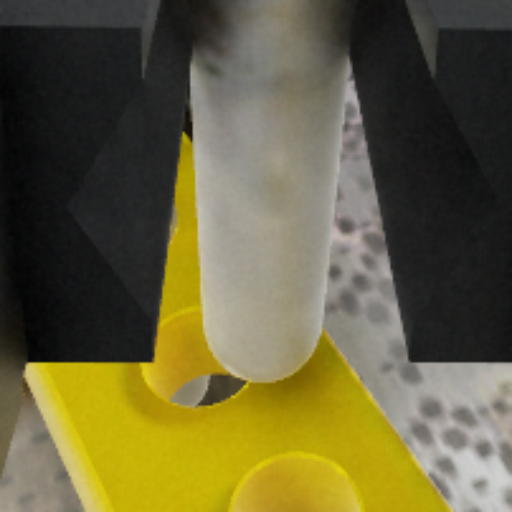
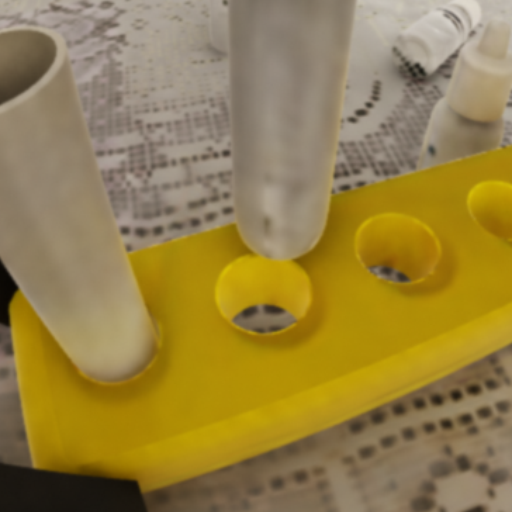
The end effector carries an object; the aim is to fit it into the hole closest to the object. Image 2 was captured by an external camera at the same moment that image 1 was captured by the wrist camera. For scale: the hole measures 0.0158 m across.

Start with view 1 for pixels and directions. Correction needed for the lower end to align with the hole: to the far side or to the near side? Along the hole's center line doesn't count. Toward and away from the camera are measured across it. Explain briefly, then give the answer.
View 1: lower end at (261, 345), hole at (200, 355)
View 2: lower end at (279, 237), hole at (263, 291)
Let g be the gap along the axis, d the offset away from view 1's camera, and s the offset to the right in view 1
s ≈ 8.5 mm
In view 1 it looks -0.7 mm out along the axis: 0.56 g + 0.83 d - 0.04 s = -0.7
In view 2 it looks 3.0 mm across the axis (right is positive): -1.0 d - 0.03 s = 3.0
Solving: g = 4.2 mm, d = -3.3 mm
Final answer: far side

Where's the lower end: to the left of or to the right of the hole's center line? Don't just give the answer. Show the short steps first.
Lower end at (261, 345), hole at (200, 355)
Gap along the axis ≈ 4.2 mm
Pushed straight in, it lands at (264, 362)
Its miss has a component of 61.3 px right
Scale that way ≈ 7.17 px/mm
Offset = 61.3 / 7.17 = 8.5 mm
Final answer: right

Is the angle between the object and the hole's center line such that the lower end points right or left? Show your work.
Lower end at (261, 345)
50 mm back along its center line: (269, 75)
If it were straight, that would be at (224, 77)
The difference has a component of 44.3 px right
At about 9.55 px/mm, that's 44.3 / 9.55 = 4.6 mm
Its rear end leans asin(4.6 / 50) = 5° that way, so its lower end points left
Final answer: left
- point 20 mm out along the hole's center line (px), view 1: (182, 268)
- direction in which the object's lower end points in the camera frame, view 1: [-0.02, 0.71, 0.71]
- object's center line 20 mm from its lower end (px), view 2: (283, 146)
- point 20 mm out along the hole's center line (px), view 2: (263, 216)
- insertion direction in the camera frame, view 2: [-0.09, 0.66, 0.75]
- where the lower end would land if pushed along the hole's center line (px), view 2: (279, 251)

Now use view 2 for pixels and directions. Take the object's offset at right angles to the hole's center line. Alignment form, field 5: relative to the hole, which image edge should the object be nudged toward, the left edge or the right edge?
Left edge

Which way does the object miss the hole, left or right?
right
